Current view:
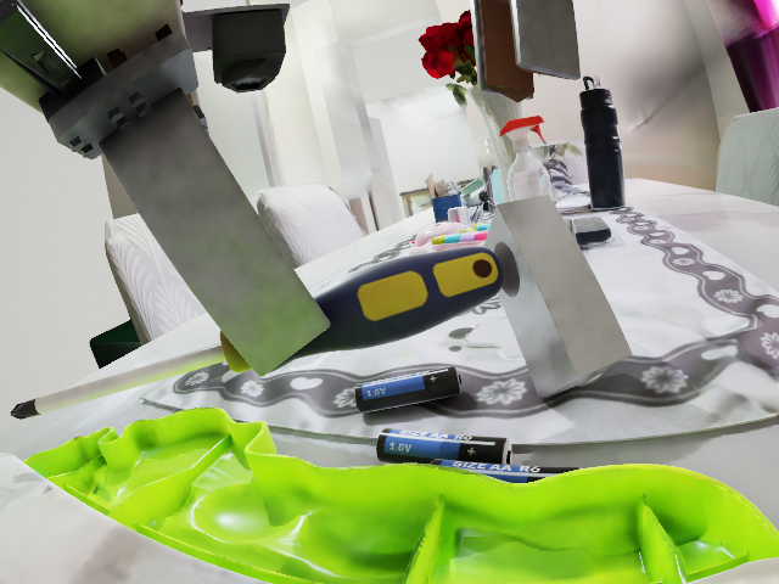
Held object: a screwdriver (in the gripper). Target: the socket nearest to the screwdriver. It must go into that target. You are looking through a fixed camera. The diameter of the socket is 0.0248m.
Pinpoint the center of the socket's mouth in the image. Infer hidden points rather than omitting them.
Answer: (506, 269)

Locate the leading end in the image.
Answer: (490, 269)

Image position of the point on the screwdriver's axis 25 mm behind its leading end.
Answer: (439, 285)

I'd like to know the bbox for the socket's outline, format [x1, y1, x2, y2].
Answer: [493, 241, 519, 297]

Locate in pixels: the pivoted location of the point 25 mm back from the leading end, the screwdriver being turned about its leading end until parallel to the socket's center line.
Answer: (434, 284)

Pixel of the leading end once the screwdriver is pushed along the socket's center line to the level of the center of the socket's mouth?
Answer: (509, 265)

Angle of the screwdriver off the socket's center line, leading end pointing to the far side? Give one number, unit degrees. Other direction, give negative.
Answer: 13

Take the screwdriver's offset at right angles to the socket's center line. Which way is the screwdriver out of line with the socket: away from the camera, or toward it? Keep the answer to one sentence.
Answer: It is out of line toward the camera.

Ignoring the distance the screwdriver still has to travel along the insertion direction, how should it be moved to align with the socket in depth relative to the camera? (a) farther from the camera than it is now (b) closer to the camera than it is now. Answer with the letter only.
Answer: a

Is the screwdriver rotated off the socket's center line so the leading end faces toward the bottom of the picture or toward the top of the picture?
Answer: Up

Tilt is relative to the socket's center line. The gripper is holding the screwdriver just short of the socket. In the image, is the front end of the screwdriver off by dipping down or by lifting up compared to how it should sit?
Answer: up

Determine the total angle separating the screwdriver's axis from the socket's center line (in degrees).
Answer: 14
